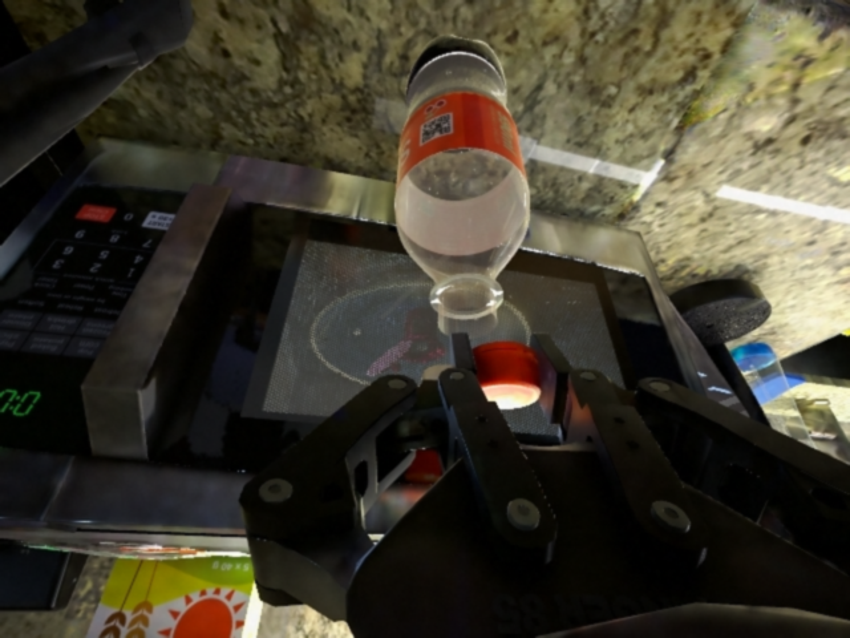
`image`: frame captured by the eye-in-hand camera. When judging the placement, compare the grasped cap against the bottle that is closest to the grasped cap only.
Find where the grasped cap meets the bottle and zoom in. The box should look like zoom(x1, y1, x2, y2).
zoom(370, 200, 630, 460)
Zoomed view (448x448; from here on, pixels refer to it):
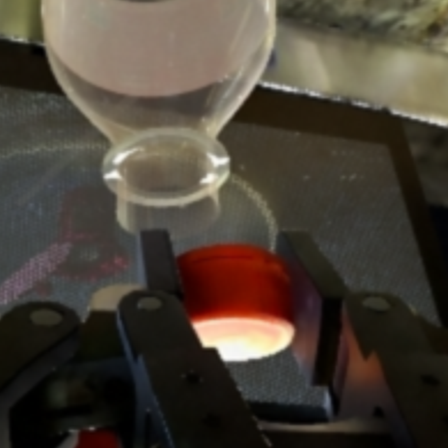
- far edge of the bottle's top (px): [170, 207]
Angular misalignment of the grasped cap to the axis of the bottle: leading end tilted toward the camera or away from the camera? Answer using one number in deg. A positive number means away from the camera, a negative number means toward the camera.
-0.3
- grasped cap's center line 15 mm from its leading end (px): [229, 333]
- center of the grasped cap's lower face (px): [224, 274]
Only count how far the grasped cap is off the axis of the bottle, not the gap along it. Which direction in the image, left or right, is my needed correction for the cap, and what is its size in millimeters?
Left, 12.5 mm
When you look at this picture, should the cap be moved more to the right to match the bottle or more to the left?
left
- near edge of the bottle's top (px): [160, 132]
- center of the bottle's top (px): [165, 172]
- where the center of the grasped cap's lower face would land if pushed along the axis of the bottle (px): [214, 179]
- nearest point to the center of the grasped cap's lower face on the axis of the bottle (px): [170, 268]
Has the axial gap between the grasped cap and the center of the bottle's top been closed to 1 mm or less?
no
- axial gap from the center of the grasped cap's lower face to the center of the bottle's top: 28.1 mm
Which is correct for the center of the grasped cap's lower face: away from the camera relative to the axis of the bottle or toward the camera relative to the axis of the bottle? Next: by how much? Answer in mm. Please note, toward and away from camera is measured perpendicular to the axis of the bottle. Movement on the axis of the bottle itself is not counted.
away, 5.0 mm
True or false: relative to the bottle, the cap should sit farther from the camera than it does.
False
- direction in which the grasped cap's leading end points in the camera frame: [0.03, -0.84, 0.54]
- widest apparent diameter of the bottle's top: 128 px
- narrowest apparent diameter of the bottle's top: 74 px
